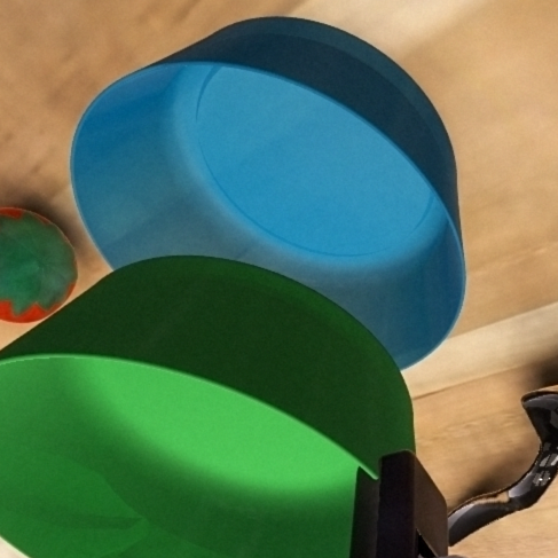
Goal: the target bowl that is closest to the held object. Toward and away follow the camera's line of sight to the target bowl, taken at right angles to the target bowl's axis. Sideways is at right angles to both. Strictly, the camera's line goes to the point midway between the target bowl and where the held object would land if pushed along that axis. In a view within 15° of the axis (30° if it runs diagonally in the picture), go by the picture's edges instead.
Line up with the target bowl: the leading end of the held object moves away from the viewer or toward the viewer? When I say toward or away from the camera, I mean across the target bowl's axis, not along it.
Toward
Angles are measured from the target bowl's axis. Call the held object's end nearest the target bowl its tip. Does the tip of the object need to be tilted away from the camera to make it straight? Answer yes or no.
no
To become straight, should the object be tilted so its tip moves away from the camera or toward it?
It should be tilted so its tip moves toward the camera.
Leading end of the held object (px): (248, 389)
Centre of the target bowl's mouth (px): (269, 253)
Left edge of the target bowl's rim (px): (75, 155)
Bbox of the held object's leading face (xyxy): [81, 252, 413, 489]
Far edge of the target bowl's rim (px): (225, 353)
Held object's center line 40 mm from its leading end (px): (196, 505)
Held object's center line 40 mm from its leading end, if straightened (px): (192, 511)
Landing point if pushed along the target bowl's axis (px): (291, 293)
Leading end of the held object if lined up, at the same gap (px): (220, 350)
